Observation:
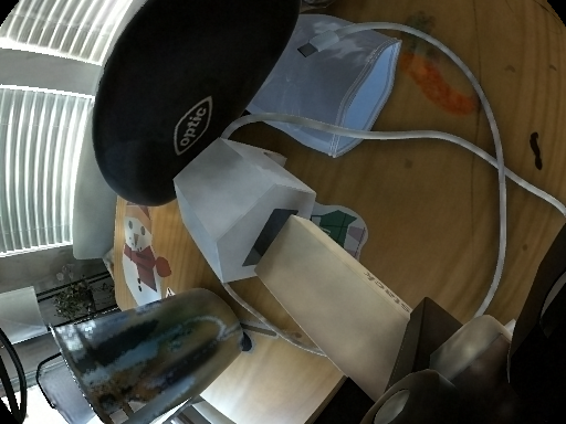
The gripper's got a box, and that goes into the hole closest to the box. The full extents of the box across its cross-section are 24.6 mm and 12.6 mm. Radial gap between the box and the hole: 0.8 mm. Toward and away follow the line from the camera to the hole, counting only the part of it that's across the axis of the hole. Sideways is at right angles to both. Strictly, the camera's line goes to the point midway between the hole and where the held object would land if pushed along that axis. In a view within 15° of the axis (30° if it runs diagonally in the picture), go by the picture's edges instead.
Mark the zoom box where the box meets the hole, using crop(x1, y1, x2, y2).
crop(220, 180, 460, 420)
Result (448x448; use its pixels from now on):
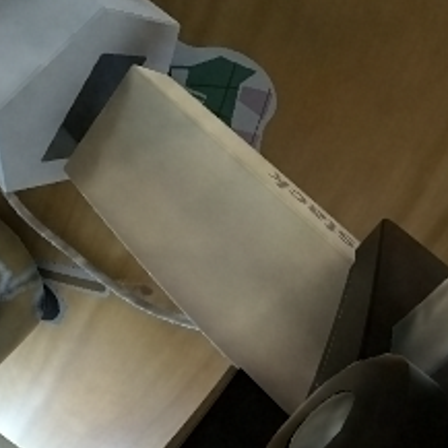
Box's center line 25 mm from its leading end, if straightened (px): [208, 214]
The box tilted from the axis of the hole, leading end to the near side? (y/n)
No
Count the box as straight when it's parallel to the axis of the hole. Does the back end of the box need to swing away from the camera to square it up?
Yes
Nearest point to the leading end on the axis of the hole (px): [109, 126]
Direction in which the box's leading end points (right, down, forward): [-0.60, -0.54, 0.59]
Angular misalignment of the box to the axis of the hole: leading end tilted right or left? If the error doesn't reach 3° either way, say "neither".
neither
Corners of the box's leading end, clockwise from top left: [132, 62], [168, 74], [101, 168], [60, 168]
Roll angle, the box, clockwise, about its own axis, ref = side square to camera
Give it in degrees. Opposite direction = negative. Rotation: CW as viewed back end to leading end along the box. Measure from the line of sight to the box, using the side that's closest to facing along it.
-22
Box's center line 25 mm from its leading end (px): [206, 214]
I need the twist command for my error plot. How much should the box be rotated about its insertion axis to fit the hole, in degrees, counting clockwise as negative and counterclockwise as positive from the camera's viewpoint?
7°
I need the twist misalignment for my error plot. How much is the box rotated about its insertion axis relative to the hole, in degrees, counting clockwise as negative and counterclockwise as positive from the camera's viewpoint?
-7°
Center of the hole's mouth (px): [93, 110]
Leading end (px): [115, 121]
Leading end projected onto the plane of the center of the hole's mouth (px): [99, 105]
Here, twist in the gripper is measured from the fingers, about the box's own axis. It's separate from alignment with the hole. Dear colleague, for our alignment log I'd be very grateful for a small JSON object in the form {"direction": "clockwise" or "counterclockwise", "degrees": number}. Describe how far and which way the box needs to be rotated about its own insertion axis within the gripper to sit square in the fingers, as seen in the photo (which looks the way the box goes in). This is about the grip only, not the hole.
{"direction": "counterclockwise", "degrees": 8}
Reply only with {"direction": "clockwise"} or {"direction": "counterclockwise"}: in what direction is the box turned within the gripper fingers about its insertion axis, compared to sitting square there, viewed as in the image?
{"direction": "clockwise"}
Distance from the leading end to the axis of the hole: 2 mm
